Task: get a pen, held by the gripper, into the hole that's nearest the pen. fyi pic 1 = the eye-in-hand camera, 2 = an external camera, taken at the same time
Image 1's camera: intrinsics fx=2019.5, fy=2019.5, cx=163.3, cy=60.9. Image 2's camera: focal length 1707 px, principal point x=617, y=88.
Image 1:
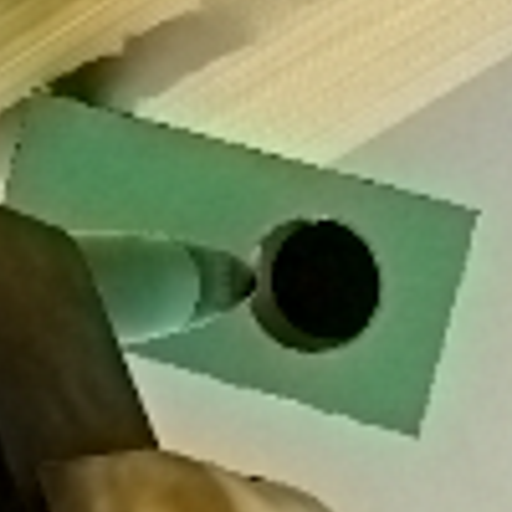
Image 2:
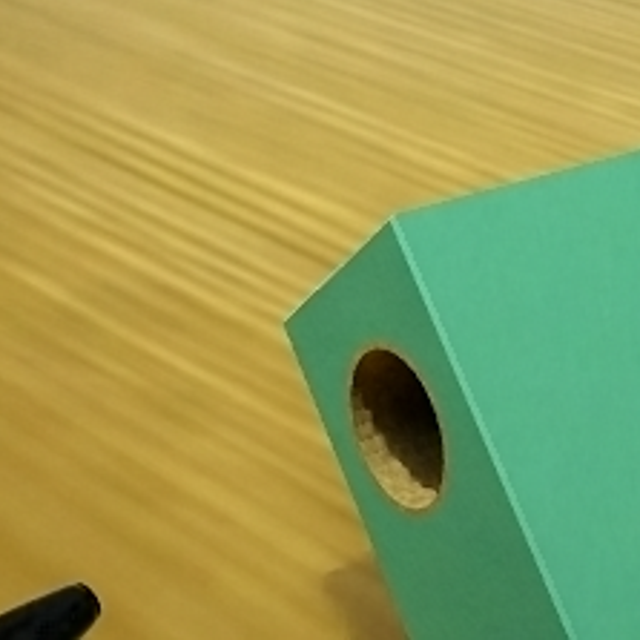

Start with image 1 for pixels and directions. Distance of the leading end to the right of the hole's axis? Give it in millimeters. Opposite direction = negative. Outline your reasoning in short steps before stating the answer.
Leading end at x=243, y=279, hole at x=312, y=284
Gap along the axis ≈ 33.0 mm
Pushed straight in, it lands at x=273, y=273
Its miss has a component of 38.6 px to the left
Scale that way ≈ 8.38 px/mm
Offset = 38.6 / 8.38 = 4.6 mm
Answer: -4.6
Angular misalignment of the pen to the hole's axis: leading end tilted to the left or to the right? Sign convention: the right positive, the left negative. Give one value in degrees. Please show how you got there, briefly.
Leading end at x=243, y=279
20 mm back along its center line: x=164, y=284
If it were straight, that would be at x=219, y=283
The difference has a component of 56.1 px to the left
At about 10.57 px/mm, that's 56.1 / 10.57 = 5.3 mm
Its tail end leans asin(5.3 / 20) = 15° that way, so its leading end points to the right
Answer: 15
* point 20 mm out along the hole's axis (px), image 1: x=298, y=288
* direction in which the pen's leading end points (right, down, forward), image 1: [0.41, 0.07, 0.91]
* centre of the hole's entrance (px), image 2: x=395, y=428
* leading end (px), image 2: x=92, y=597
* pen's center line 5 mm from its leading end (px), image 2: x=43, y=631
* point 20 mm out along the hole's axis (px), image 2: x=210, y=494
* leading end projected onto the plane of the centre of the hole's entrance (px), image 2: x=414, y=473
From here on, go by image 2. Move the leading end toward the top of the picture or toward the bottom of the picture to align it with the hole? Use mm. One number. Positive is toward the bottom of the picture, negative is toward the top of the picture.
-4.7
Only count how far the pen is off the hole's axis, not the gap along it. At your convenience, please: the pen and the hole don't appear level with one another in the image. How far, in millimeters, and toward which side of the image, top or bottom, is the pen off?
Toward the bottom, 4.7 mm
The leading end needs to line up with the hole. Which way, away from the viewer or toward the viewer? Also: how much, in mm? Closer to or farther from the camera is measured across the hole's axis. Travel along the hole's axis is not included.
0.7 mm away
